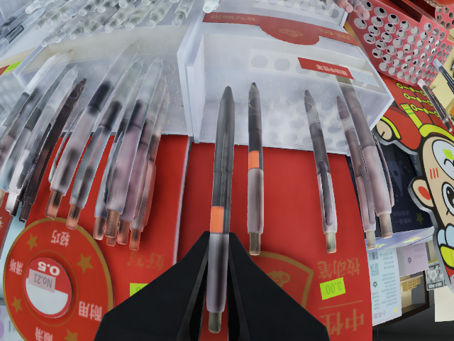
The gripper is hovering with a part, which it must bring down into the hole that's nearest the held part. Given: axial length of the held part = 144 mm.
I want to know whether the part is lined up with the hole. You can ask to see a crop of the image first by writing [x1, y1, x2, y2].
[180, 40, 280, 140]
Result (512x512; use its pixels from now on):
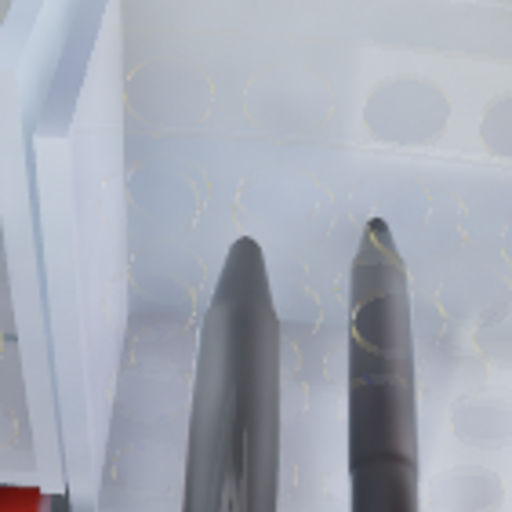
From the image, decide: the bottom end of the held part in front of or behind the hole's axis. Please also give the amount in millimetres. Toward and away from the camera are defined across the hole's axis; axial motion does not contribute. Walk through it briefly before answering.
Leading end at (246,242), hole at (284,216)
Gap along the axis ≈ 2.1 mm
Pushed straight in, it lands at (246,232)
Its miss has a component of 17.8 px away from the viewer
Scale that way ≈ 6.18 px/mm
Offset = 17.8 / 6.18 = 2.9 mm
Answer: 2.9 mm behind
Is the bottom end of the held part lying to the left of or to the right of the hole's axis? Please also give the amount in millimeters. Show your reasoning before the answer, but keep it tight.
Leading end at (246,242), hole at (284,216)
Gap along the axis ≈ 2.1 mm
Pushed straight in, it lands at (246,232)
Its miss has a component of 37.0 px to the left
Scale that way ≈ 7.89 px/mm
Offset = 37.0 / 7.89 = 4.7 mm
Answer: 4.7 mm left
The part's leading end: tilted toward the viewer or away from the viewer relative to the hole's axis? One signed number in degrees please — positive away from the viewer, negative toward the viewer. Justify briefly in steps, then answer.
If it were straight, the part would be seen about 37° from end-on
It's seen about 51° from end-on
Its tail end leans 51 - 37 = 14° away from the viewer, so its leading end points toward the viewer
Answer: -14
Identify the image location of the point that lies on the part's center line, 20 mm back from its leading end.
(237,373)
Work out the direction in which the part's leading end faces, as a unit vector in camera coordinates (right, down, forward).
[0.05, -0.96, 0.29]
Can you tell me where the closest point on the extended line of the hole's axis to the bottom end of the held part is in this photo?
(284,225)
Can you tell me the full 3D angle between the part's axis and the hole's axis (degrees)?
14
